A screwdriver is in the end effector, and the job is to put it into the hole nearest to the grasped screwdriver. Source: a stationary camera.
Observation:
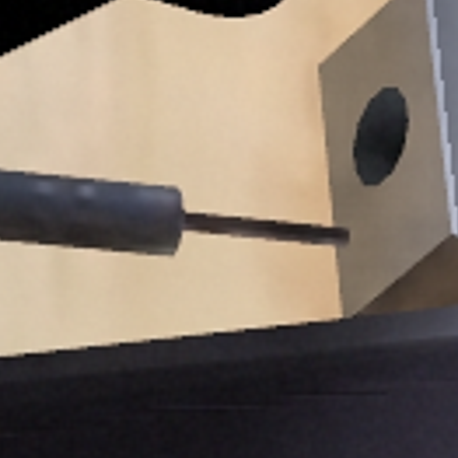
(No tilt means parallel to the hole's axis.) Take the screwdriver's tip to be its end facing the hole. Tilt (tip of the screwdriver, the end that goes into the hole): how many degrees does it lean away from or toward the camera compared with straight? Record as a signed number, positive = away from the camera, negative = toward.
-11.7°
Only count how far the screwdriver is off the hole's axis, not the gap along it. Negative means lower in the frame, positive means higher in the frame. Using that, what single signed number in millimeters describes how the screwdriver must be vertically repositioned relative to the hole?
+8.6 mm
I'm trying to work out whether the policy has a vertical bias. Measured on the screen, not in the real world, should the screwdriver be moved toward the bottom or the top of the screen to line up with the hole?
Top
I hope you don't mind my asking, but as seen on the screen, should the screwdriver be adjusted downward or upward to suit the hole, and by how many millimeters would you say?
Upward, 8.6 mm
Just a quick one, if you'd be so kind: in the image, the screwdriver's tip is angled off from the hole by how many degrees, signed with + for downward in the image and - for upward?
-9.1°
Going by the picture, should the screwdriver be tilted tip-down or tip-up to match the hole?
tip-down
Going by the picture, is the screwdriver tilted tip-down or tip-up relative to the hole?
tip-up
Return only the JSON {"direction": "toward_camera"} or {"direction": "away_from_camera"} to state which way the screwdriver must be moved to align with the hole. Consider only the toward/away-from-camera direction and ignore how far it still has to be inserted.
{"direction": "away_from_camera"}
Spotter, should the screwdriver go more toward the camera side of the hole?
No
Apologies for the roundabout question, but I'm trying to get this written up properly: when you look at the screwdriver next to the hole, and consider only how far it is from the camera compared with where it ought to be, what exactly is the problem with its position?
It's too close to the camera
